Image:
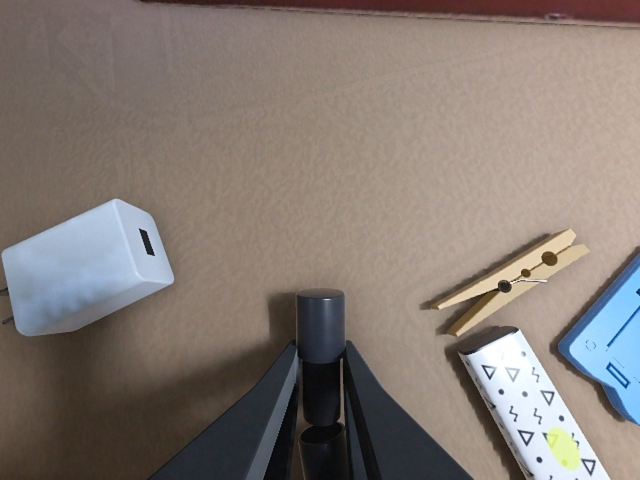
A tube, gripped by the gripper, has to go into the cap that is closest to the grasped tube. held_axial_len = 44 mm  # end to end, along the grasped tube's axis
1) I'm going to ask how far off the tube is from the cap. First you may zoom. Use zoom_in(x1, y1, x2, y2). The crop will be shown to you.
zoom_in(190, 250, 400, 460)
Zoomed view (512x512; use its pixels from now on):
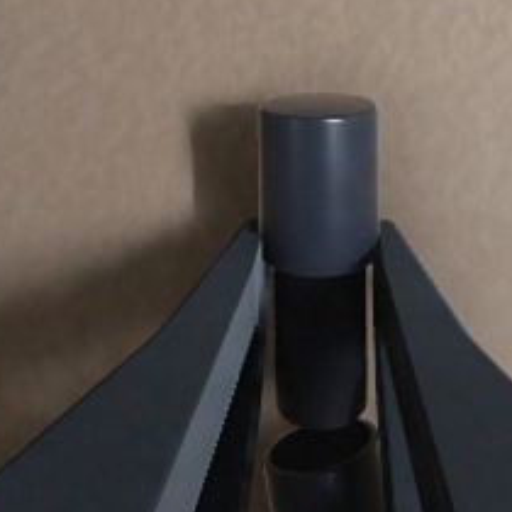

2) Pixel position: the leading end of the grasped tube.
(321, 397)

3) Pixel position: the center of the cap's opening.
(320, 443)

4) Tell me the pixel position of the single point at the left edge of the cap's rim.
(269, 457)

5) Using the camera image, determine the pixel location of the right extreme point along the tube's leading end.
(366, 393)

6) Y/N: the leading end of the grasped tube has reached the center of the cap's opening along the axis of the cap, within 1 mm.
No

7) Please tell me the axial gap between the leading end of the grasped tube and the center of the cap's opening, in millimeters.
7 mm

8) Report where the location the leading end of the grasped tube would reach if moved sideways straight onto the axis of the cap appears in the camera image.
(311, 392)

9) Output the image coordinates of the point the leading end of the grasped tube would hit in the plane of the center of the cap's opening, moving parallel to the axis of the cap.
(330, 450)

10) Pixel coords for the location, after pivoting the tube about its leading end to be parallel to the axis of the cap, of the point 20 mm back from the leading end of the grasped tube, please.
(295, 255)

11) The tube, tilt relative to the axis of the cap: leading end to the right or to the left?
Left

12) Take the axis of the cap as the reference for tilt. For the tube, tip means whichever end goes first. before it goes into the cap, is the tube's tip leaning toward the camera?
no

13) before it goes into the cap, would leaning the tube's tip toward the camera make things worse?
no

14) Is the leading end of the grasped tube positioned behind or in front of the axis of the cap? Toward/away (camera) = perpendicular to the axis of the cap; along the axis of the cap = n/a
In front

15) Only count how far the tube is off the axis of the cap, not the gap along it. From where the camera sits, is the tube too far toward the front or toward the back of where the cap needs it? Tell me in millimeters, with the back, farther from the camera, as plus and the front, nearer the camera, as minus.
-3 mm
